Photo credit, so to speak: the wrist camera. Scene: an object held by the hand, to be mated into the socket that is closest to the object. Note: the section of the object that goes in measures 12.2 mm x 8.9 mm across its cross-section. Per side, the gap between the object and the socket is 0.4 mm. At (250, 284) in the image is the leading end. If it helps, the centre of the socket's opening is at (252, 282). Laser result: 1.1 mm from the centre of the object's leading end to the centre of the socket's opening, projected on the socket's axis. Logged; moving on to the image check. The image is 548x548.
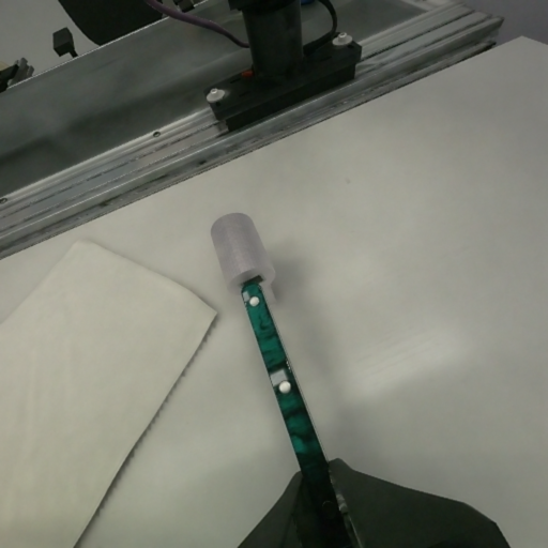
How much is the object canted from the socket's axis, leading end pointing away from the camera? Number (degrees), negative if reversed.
-5
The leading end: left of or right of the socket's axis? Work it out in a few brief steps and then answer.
Leading end at (250, 284), socket at (252, 282)
Gap along the axis ≈ 1.1 mm
Pushed straight in, it lands at (249, 283)
Its miss has a component of 3.0 px left
Scale that way ≈ 1.67 px/mm
Offset = 3.0 / 1.67 = 1.8 mm
Answer: left
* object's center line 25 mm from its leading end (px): (264, 323)
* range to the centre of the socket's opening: 13.4 cm
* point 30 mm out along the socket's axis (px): (269, 328)
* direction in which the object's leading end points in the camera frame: [-0.36, -0.85, 0.39]
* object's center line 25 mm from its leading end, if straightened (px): (263, 322)
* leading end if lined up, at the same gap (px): (252, 283)
